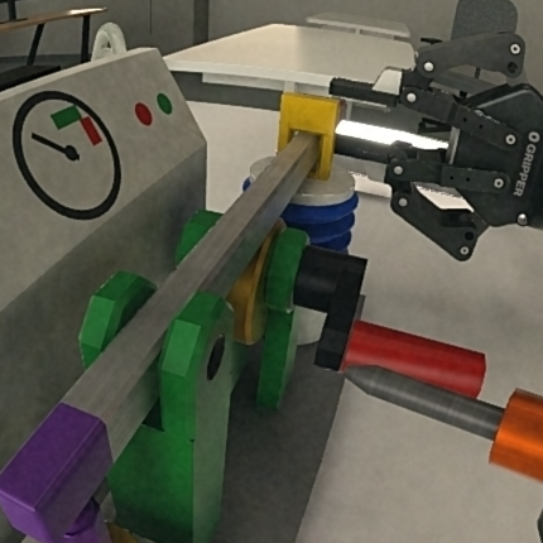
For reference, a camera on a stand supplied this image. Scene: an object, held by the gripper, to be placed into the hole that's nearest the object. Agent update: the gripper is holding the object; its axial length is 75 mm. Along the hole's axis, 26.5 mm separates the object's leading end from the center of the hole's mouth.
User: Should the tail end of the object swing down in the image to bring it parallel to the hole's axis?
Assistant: no
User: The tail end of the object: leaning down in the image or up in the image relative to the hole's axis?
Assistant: down
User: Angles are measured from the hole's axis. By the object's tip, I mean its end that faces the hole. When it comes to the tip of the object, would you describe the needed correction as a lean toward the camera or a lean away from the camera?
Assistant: Toward
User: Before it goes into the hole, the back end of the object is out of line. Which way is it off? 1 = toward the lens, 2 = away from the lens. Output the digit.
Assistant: 1
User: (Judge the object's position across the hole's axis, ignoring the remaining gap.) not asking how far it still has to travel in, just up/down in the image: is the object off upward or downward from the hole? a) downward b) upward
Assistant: b
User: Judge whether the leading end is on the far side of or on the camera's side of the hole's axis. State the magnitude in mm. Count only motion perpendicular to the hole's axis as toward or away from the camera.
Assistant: far side, 1.0 mm
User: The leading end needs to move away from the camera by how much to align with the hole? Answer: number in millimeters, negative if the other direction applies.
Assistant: -1.0
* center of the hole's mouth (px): (216, 357)
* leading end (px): (347, 370)
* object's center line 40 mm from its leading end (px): (538, 438)
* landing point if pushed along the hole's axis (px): (223, 335)
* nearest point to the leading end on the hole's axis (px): (340, 394)
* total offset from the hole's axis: 5.0 mm
